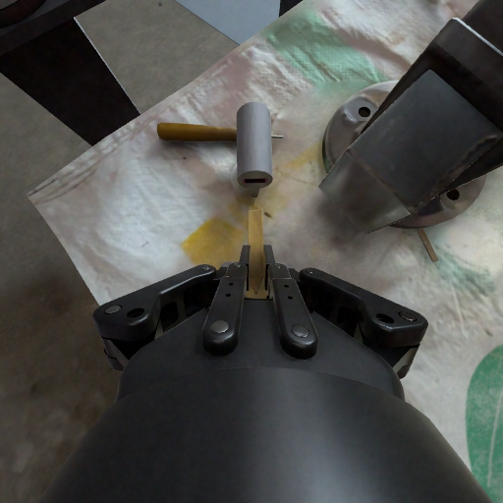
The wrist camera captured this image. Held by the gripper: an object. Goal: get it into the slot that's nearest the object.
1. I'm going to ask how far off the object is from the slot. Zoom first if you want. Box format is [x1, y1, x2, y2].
[200, 160, 310, 270]
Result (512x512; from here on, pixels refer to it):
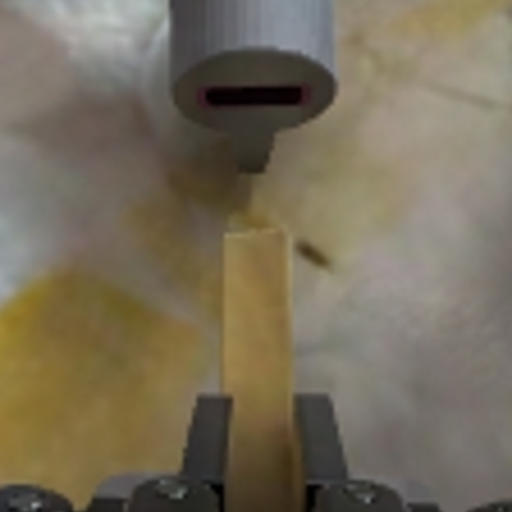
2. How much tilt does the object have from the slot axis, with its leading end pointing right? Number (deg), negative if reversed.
1
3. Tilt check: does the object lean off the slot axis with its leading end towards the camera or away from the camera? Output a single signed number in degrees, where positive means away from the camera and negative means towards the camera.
1
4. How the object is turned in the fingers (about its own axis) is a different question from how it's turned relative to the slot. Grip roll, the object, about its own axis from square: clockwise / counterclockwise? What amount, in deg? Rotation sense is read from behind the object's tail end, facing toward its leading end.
Unclear from this view: probably between 5° counterclockwise and 33° counterclockwise. I'd look again from closer, or from another side.
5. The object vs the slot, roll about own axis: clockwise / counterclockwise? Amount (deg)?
Can't tell exactly from this view: probably between 12° counterclockwise and 40° counterclockwise. A closer look or another angle would help.
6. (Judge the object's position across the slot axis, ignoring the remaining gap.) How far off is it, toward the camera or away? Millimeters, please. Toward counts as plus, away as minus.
-9 mm
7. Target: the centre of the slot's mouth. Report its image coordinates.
(254, 96)
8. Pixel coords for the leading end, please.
(255, 232)
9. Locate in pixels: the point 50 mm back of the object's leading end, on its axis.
(258, 488)
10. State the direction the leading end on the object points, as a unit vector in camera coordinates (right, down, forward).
[-0.01, -0.99, 0.15]
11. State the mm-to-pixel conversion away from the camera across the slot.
2.7
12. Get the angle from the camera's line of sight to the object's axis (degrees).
69°
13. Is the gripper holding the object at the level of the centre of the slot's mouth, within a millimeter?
No
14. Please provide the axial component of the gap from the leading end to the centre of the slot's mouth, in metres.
0.023 m
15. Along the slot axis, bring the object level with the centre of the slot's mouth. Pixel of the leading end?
(252, 120)
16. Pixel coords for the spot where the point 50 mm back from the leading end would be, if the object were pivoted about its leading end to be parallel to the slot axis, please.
(262, 489)
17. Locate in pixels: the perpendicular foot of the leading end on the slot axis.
(257, 214)
